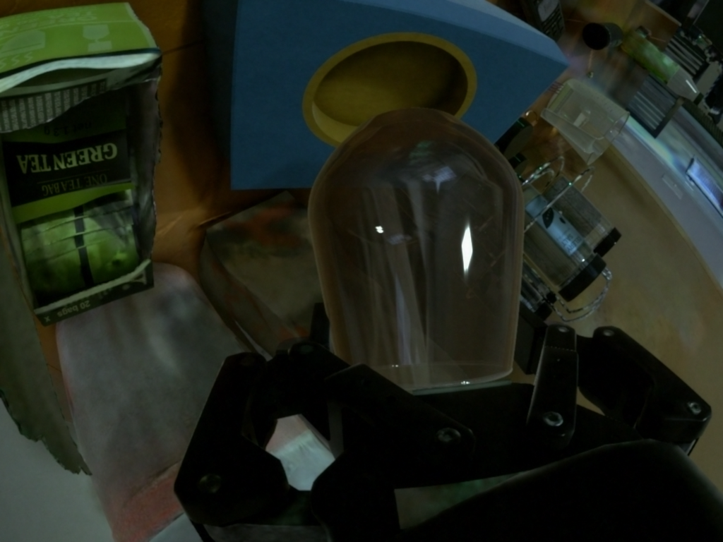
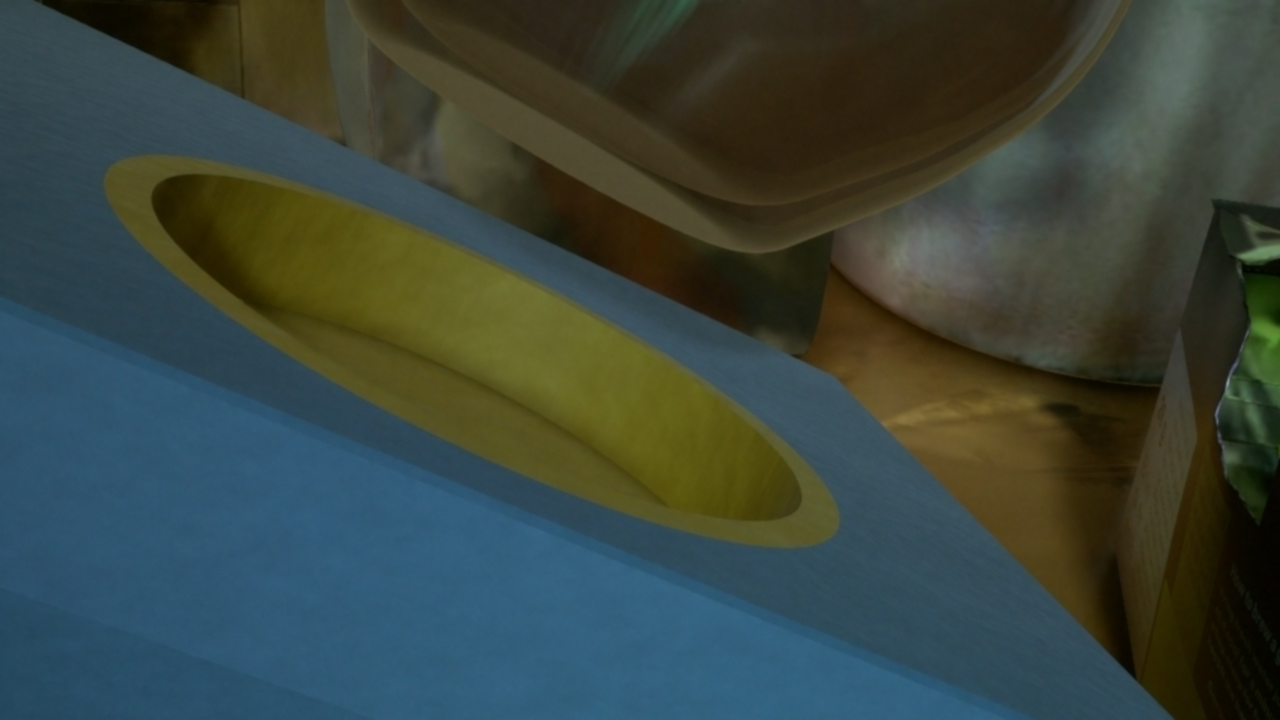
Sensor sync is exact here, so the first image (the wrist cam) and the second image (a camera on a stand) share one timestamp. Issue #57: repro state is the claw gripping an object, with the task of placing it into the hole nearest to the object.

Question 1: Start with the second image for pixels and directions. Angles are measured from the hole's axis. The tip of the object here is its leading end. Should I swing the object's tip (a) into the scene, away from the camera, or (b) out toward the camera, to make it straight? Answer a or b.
a

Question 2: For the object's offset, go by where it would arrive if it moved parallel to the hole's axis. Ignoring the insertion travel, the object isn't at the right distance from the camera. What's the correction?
Move it farther from the camera.

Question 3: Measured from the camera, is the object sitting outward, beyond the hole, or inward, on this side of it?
Inward

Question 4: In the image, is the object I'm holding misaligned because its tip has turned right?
No

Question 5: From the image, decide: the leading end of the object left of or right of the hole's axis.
Left

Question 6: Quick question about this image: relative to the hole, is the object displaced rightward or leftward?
It's displaced leftward.
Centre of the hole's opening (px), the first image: (392, 102)
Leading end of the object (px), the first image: (409, 135)
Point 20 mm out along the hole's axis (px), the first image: (401, 132)
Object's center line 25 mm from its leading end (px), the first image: (413, 183)
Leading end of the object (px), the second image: (555, 147)
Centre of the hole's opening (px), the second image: (493, 334)
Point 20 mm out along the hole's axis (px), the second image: (571, 176)
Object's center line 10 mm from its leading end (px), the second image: (599, 67)
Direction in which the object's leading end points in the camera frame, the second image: [-0.49, 0.87, 0.01]
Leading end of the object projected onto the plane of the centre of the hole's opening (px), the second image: (468, 324)
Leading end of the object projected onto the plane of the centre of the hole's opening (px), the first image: (398, 101)
